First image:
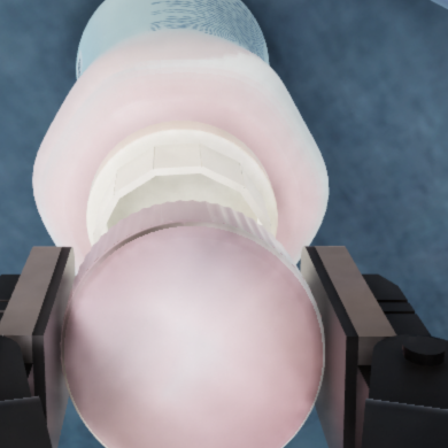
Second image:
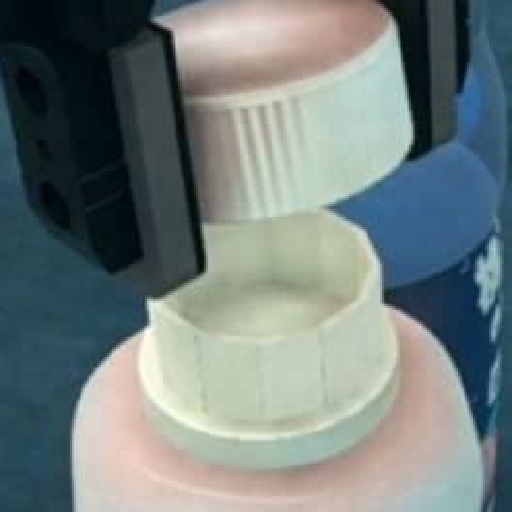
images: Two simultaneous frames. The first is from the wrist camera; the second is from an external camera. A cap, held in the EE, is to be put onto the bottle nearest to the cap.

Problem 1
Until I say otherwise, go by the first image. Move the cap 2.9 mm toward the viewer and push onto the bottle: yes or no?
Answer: No. Tilt the cap's back end 11° away from the viewer, pivoting on its leading end. Then make that move, and slide it straight on.
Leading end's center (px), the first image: x=187, y=318
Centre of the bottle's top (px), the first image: x=183, y=251
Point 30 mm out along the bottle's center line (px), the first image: x=185, y=330
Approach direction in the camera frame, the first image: [0.06, -0.24, 0.97]
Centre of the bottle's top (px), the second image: x=262, y=268
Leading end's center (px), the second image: x=269, y=156
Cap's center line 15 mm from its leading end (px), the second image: x=249, y=56
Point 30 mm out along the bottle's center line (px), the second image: x=249, y=93
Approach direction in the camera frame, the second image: [0.00, 0.82, 0.57]
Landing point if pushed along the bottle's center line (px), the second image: x=278, y=276
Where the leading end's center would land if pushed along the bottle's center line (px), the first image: x=185, y=265
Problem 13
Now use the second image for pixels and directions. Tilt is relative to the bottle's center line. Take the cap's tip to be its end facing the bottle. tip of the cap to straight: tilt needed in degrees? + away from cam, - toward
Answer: +10°
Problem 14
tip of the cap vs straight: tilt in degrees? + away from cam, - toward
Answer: -10°
